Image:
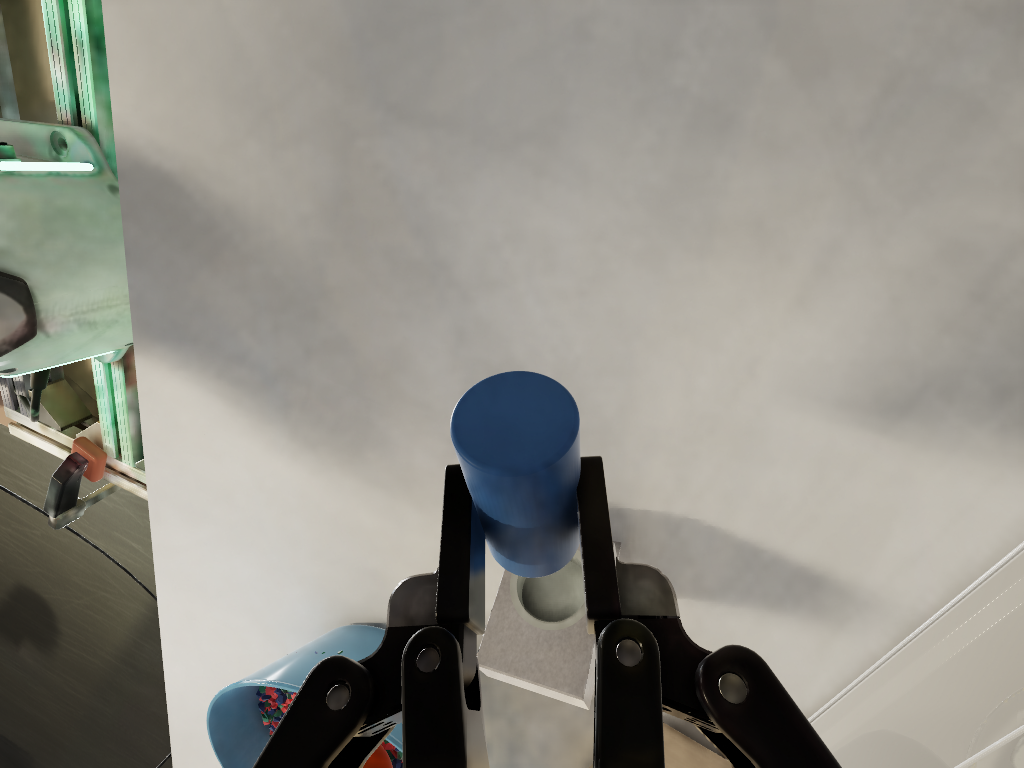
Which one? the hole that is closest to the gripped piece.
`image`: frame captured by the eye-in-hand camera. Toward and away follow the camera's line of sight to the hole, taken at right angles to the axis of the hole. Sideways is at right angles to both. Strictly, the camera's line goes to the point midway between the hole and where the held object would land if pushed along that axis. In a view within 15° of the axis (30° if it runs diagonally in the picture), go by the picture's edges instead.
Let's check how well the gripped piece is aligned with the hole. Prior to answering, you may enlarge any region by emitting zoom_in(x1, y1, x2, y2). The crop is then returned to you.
zoom_in(370, 320, 760, 710)
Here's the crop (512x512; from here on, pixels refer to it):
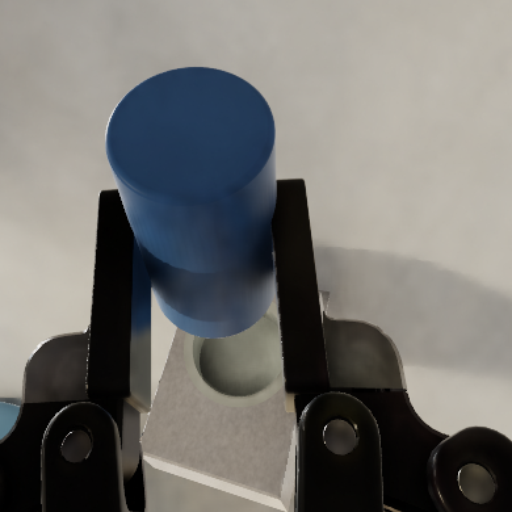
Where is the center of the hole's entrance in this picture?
[238, 346]
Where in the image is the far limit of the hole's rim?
[220, 304]
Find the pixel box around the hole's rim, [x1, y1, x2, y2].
[192, 300, 286, 396]
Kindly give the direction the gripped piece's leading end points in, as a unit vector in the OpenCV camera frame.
[0.11, 0.65, 0.75]
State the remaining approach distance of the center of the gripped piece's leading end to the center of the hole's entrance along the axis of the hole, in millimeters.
64 mm
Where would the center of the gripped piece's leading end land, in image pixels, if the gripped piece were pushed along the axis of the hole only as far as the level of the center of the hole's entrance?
[254, 367]
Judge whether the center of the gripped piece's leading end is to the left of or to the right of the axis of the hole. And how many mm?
Right, 2 mm
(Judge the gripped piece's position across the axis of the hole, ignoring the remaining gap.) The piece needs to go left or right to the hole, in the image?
Left
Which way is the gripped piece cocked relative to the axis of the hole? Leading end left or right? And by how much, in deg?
Left, 6 degrees
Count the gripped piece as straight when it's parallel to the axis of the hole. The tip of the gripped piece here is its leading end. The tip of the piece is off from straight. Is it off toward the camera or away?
away
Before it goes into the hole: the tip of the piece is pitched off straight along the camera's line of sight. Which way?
Away from the lens
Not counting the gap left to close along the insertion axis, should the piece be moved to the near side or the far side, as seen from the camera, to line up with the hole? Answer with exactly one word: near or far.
far
